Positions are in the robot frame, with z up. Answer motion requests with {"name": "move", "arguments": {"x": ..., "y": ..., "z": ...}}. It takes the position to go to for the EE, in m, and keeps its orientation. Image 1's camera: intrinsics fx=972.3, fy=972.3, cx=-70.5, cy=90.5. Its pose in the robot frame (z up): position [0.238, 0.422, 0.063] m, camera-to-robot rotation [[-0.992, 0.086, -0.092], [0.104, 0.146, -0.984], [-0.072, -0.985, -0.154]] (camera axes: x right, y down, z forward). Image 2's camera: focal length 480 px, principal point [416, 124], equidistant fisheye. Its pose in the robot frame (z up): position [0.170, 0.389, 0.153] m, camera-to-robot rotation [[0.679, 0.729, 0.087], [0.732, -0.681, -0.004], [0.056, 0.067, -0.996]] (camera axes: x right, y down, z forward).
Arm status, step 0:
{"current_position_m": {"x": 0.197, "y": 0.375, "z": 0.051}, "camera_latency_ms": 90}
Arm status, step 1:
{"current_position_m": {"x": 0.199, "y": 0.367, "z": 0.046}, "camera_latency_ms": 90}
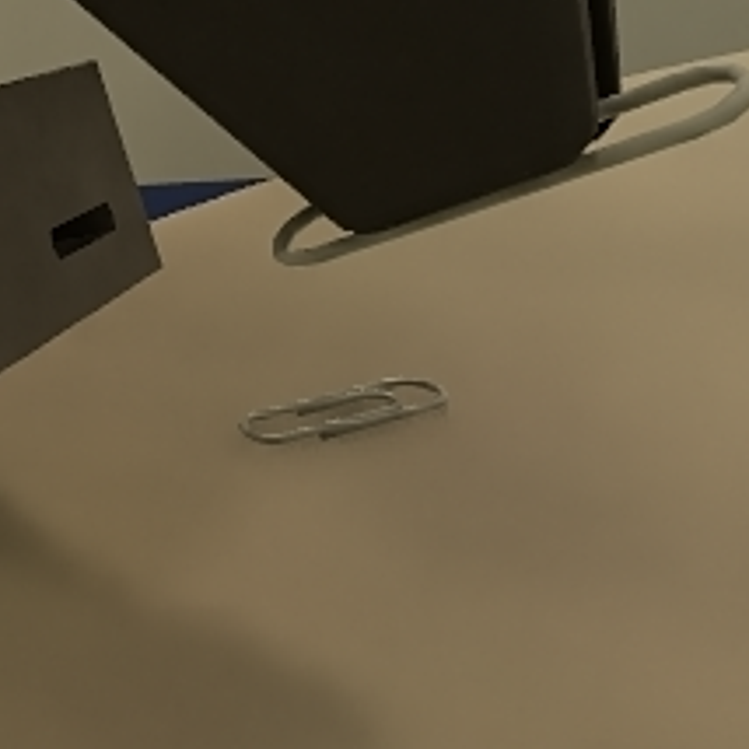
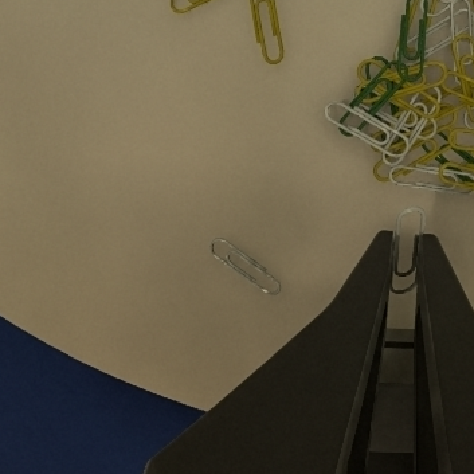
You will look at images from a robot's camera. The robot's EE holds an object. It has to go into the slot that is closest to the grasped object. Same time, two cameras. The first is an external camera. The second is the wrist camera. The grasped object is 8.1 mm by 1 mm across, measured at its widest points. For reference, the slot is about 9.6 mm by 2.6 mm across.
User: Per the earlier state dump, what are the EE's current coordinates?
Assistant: {"x": 0.199, "y": 0.367, "z": 0.046}

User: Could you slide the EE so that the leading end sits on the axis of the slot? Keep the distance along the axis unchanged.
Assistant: {"name": "move", "arguments": {"x": 0.199, "y": 0.366, "z": 0.049}}

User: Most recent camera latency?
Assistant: 90 ms

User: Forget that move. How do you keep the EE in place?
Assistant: {"name": "move", "arguments": {"x": 0.199, "y": 0.367, "z": 0.046}}
